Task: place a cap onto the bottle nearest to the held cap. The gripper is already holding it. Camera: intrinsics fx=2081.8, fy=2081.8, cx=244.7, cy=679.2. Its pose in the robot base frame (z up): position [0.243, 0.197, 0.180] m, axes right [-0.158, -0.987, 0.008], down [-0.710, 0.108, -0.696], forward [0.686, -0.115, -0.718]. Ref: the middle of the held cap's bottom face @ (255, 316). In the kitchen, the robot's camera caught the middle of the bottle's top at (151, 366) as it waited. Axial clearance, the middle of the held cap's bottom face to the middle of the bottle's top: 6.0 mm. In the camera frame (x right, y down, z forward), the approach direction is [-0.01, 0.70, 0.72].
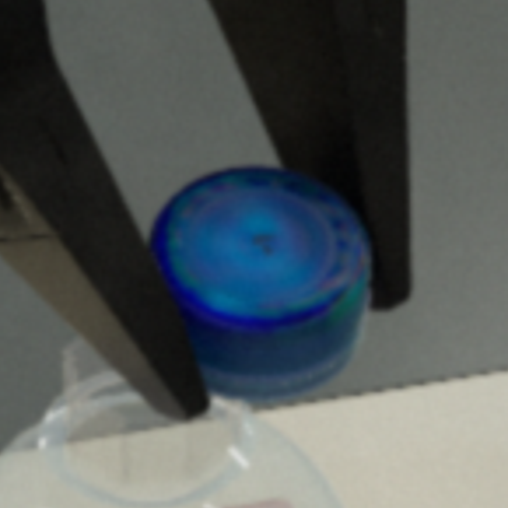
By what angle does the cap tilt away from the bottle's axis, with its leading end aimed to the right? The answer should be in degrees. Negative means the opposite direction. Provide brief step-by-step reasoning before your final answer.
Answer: Leading end at (255, 316)
10 mm back along its center line: (258, 271)
If it were straight, that would be at (255, 259)
The difference has a component of 1.8 px to the right
At about 7.0 px/mm, that's 1.8 / 7.0 = 0.3 mm
Its top leans asin(0.3 / 10) = 2° that way, so its leading end points to the left
=> -2
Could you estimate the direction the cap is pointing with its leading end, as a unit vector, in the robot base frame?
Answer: [0.24, -0.01, -0.97]
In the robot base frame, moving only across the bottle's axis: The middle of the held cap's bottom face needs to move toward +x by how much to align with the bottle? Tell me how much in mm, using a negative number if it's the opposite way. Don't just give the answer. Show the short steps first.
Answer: Move to the right ≈ -15.4 mm, along [-0.14, -0.99, 0.00]
Move further from the camera ≈ -3.7 mm, along [0.99, -0.14, 0.00]
x: -15.4 × -0.14 + -3.7 × 0.99 = -1.5 mm
=> -1.5
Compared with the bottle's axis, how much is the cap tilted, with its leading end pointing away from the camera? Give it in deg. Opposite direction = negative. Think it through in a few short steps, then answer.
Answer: Leading end at (255, 316)
10 mm back along its center line: (258, 271)
If it were straight, that would be at (255, 259)
The difference has a component of 9.6 px nearer to the camera
At about 4.06 px/mm, that's 9.6 / 4.06 = 2.4 mm
Its top leans asin(2.4 / 10) = 14° that way, so its leading end points further from the camera
=> 14
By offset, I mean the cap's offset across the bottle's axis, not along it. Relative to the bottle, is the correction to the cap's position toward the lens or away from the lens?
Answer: Toward the lens
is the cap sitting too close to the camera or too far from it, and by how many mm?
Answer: too far from the camera, 3.7 mm
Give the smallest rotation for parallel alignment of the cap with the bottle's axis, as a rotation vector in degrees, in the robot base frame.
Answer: [0, 14, 0]
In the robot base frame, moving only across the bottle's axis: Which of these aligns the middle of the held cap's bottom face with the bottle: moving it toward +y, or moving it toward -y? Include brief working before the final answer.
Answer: Move to the right ≈ -15.4 mm, along [-0.14, -0.99, 0.00]
Move further from the camera ≈ -3.7 mm, along [0.99, -0.14, 0.00]
y: -15.4 × -0.99 + -3.7 × -0.14 = 15.8 mm
=> +y
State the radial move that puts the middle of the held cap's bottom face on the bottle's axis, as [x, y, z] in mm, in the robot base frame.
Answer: [-1.6, 15.7, 0.0]
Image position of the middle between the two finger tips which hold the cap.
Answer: (296, 353)
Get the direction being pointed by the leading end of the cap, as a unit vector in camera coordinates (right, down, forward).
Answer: [-0.04, 0.51, 0.86]
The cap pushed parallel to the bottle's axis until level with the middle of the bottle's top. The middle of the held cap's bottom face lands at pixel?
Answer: (254, 350)
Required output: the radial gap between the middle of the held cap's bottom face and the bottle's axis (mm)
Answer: 15.8 mm
